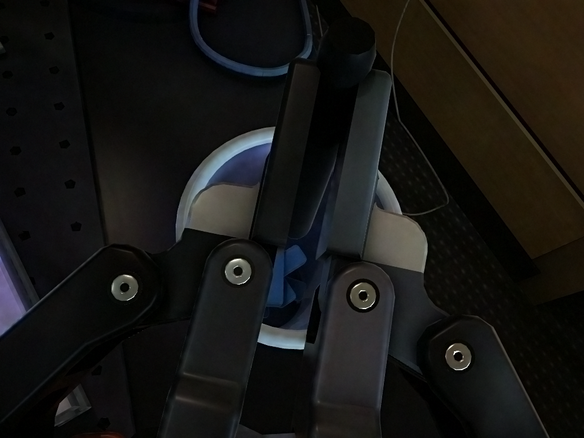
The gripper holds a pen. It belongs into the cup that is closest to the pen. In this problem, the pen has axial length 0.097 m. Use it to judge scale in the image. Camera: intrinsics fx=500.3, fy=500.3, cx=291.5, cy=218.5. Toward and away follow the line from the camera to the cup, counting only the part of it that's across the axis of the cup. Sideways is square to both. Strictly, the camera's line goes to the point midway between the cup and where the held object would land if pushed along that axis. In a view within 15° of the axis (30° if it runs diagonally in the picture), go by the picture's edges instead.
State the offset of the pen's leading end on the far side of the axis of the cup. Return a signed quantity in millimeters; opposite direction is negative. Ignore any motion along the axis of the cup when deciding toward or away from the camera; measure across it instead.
-4
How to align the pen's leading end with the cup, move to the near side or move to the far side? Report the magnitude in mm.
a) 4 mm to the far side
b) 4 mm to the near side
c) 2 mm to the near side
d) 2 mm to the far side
a
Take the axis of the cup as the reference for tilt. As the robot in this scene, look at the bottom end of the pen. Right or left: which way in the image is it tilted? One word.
right
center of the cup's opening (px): (297, 226)
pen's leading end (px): (294, 227)
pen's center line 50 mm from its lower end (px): (314, 161)
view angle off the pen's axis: 22 degrees
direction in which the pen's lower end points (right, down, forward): [-0.10, 0.38, 0.92]
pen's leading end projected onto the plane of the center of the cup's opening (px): (291, 234)
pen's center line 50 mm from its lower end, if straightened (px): (329, 164)
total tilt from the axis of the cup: 5 degrees
